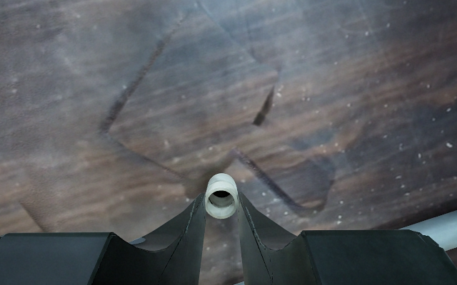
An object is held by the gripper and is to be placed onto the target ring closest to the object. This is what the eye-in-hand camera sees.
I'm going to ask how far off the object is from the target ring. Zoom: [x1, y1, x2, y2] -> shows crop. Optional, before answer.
[170, 140, 270, 240]
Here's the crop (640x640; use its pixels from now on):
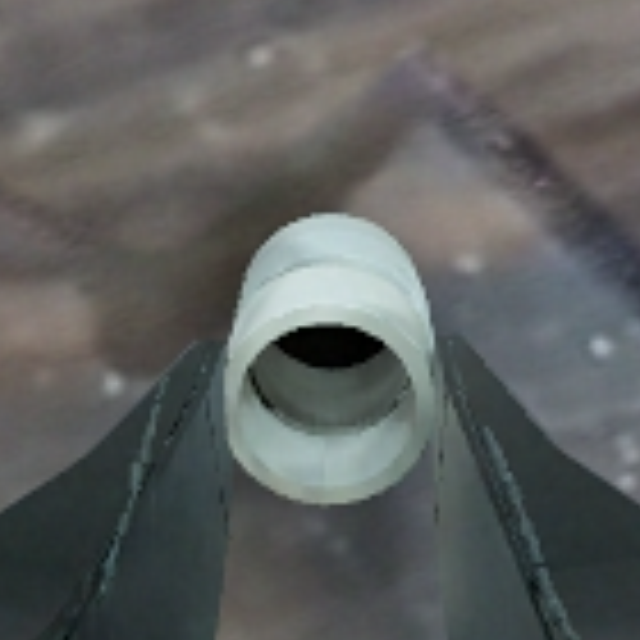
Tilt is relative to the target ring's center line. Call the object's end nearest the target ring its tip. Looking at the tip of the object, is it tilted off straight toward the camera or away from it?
Toward
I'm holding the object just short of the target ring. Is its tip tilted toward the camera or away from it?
Toward the camera.
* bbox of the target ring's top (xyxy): [230, 252, 433, 447]
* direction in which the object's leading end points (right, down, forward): [0.00, -0.19, 0.98]
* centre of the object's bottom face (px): (330, 360)
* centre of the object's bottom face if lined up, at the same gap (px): (331, 357)
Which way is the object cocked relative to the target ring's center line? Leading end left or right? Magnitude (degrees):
right, 1°
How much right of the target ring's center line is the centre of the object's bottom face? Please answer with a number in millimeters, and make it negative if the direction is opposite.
0
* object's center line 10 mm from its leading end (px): (327, 404)
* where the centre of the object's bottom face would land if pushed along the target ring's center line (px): (330, 353)
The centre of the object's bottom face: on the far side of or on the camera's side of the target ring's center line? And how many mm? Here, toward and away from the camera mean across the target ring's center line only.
0 mm
